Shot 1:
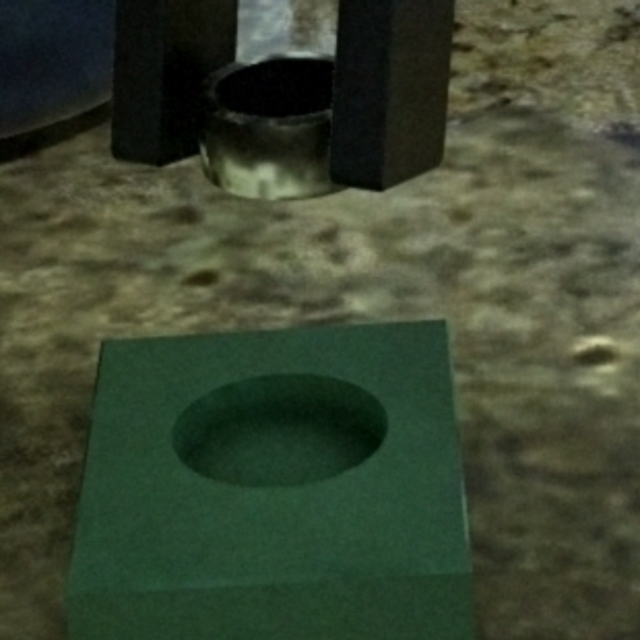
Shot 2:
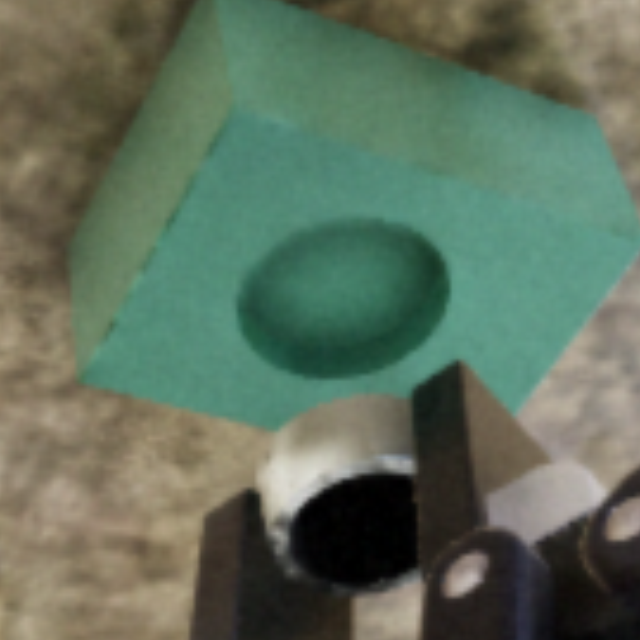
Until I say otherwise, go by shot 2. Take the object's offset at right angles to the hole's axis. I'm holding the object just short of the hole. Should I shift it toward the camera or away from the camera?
I should shift it away from the camera.
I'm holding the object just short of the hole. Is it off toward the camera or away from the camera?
It's off toward the camera.
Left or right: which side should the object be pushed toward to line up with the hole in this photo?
right
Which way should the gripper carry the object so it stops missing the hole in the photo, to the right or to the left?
It should carry it to the right.
